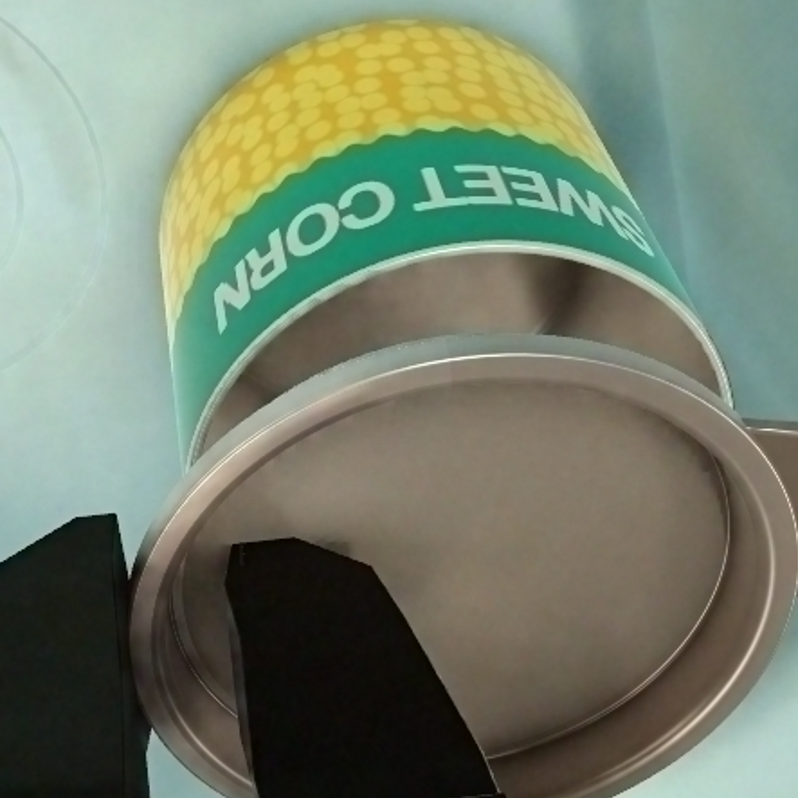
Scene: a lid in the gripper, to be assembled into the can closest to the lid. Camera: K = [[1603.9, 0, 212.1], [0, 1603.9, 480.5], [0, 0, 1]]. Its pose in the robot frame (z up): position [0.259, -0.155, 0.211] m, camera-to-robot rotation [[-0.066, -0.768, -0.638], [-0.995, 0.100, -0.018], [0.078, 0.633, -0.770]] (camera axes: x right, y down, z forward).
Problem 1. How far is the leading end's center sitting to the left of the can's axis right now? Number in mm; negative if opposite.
3.8
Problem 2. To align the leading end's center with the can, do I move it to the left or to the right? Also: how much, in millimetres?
3.8 mm right
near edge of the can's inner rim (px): [398, 267]
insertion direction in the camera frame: [-0.08, -0.63, 0.77]
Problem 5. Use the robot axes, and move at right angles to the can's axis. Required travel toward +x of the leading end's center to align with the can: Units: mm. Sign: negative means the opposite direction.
-6.7
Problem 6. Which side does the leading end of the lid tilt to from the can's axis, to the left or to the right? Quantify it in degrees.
0 deg
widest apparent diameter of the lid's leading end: 575 px
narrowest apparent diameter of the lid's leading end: 412 px
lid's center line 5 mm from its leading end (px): [455, 602]
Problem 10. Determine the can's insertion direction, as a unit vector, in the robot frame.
[0.00, 0.00, -1.00]
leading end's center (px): [445, 566]
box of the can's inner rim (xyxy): [197, 254, 723, 666]
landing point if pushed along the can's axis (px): [409, 438]
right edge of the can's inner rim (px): [724, 405]
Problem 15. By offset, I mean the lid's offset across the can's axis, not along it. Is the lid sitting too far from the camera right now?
No
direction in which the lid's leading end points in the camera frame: [-0.07, -0.63, 0.78]
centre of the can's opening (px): [459, 481]
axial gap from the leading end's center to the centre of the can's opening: 20.2 mm
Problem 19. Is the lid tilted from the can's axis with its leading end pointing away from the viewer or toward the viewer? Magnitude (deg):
1 deg away
